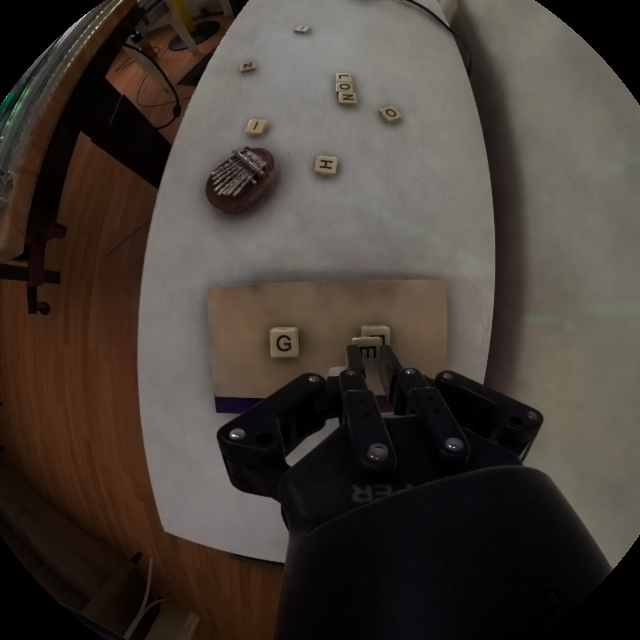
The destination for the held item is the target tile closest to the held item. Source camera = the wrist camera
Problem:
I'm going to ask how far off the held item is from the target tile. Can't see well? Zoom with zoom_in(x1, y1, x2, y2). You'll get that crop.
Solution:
zoom_in(310, 320, 410, 420)
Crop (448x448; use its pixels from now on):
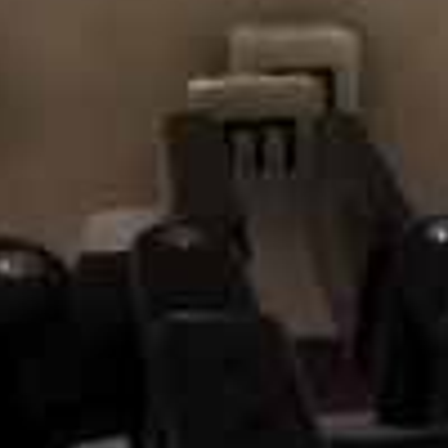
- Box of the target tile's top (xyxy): [240, 30, 359, 155]
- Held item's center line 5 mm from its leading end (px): (256,146)
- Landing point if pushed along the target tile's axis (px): (238,128)
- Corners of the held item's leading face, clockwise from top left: (185,80), (312,73), (315,200), (188,207)
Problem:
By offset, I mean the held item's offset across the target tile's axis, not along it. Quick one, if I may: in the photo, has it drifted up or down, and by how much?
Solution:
Down, 5.7 mm
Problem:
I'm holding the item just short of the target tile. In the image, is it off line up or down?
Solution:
down
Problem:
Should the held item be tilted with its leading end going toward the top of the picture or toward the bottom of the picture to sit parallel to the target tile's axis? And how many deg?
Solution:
Hard to tell from this view: somewhere between 26° up and 8° down. A closer look or another angle would help.
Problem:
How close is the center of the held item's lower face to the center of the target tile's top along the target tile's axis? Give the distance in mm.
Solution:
Hard to tell when looking along the axis: roughly 0 to 20 mm. A look from the side would help.
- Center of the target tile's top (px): (300,92)
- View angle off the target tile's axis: 13°
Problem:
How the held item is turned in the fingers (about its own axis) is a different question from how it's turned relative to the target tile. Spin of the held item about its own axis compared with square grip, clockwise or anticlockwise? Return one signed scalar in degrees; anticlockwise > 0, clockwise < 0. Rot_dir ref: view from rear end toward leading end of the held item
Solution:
3
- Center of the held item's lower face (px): (251,141)
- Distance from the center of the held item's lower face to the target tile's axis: 11.6 mm
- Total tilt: 1°
